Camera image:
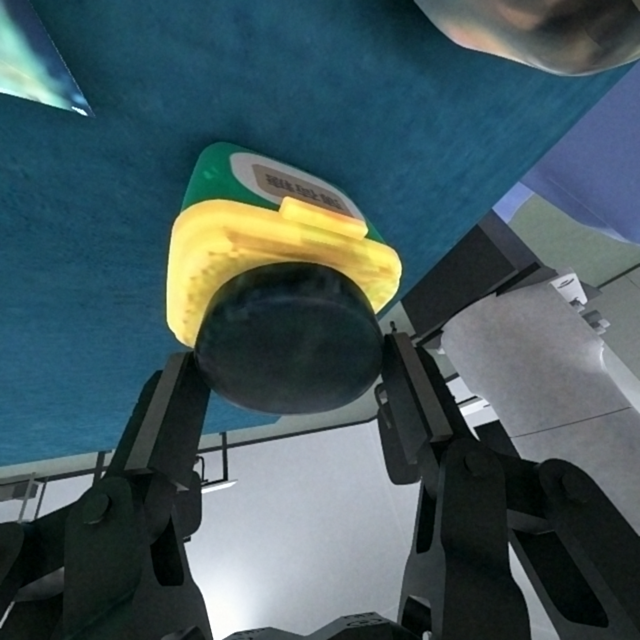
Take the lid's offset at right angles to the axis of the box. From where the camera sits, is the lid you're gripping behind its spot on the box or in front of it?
In front

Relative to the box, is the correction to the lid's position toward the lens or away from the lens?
Away from the lens

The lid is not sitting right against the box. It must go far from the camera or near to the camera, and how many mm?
Far from the camera, by 3.3 mm.

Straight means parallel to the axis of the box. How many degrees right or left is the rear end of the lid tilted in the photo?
7.0° left.

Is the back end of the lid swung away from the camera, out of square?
No
